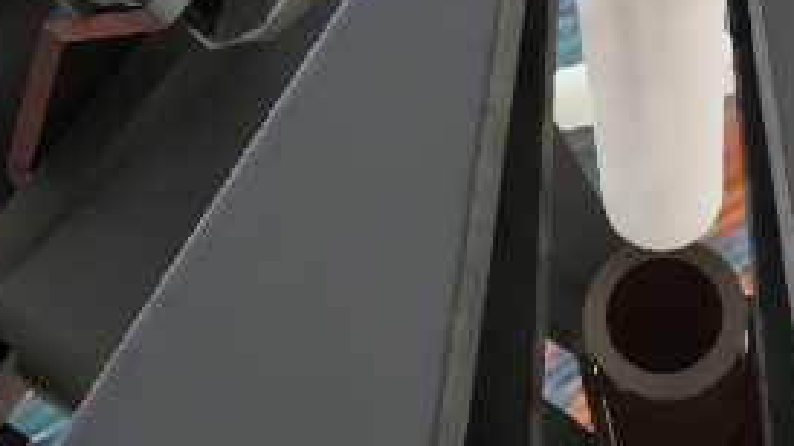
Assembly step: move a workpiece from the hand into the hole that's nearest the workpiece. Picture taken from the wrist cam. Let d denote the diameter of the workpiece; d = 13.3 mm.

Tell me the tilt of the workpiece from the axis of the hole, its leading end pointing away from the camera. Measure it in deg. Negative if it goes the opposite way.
0.9
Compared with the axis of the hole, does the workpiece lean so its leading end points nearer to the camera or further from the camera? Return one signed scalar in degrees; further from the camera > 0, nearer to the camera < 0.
0.9
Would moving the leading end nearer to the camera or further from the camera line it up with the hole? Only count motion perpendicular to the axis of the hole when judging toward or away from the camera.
Nearer
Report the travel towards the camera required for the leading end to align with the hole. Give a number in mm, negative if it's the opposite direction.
9.8
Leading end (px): (662, 192)
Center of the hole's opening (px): (664, 315)
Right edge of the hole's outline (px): (723, 309)
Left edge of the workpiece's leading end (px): (602, 197)
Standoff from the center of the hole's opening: 13.1 mm
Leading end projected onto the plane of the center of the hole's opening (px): (665, 232)
